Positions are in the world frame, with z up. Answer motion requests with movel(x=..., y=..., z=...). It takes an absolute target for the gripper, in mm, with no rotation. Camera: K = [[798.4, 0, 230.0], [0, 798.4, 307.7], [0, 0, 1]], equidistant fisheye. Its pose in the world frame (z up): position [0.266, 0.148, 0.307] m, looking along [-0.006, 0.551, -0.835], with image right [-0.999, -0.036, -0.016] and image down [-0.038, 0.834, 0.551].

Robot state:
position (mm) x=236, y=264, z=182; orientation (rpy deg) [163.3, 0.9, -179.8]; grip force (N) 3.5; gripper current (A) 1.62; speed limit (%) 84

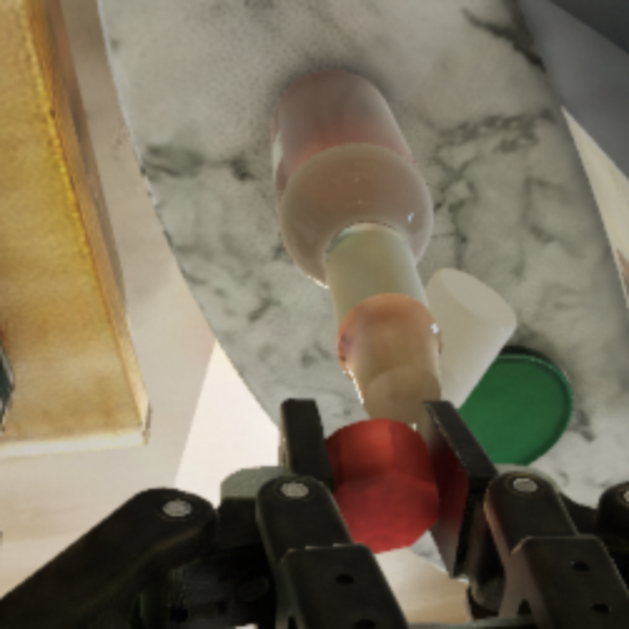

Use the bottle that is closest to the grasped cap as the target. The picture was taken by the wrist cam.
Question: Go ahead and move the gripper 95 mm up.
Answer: movel(x=236, y=264, z=277)

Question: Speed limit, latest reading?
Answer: 84%
